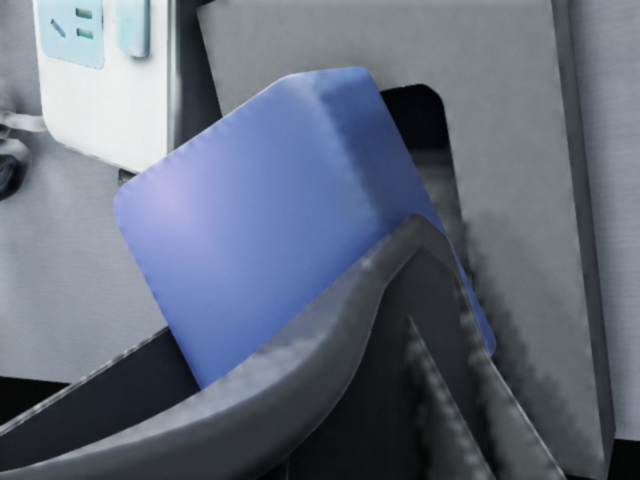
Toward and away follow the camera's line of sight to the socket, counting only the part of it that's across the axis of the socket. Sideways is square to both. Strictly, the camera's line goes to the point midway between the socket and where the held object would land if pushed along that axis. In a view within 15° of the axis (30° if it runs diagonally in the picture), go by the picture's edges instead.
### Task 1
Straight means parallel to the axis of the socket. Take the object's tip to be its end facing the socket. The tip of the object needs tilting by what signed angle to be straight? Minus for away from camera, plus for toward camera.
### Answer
+5°

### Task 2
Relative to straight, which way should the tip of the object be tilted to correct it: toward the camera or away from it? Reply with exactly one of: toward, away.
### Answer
toward

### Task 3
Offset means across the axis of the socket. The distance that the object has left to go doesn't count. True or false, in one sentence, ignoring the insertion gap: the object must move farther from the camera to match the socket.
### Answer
True, it must move farther from the camera.

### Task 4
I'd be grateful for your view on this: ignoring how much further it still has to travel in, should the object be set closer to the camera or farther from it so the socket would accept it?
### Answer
farther

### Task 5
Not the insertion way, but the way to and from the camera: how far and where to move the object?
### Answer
5.5 mm farther from the camera

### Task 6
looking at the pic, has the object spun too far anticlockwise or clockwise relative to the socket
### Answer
anticlockwise

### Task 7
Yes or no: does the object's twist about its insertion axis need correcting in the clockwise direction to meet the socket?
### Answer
Yes
